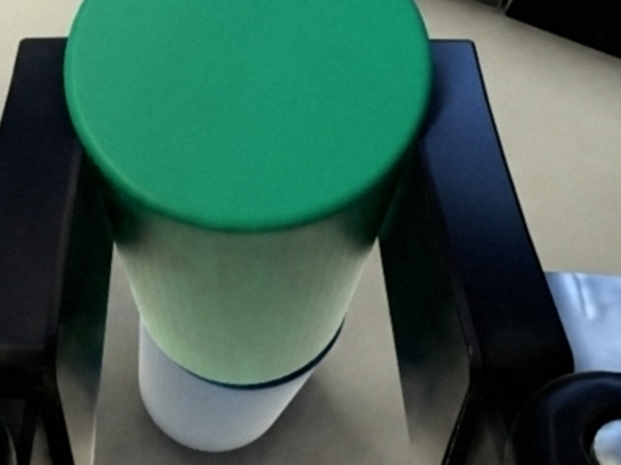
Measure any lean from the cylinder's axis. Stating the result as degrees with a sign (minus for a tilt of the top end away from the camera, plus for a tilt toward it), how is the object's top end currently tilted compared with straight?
+2°
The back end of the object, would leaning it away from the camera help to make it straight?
Yes
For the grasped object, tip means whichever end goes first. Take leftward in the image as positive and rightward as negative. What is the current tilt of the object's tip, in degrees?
-5°
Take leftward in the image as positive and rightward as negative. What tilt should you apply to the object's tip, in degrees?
5°
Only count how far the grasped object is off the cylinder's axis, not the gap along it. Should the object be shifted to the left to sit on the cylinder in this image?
No
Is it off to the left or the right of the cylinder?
left
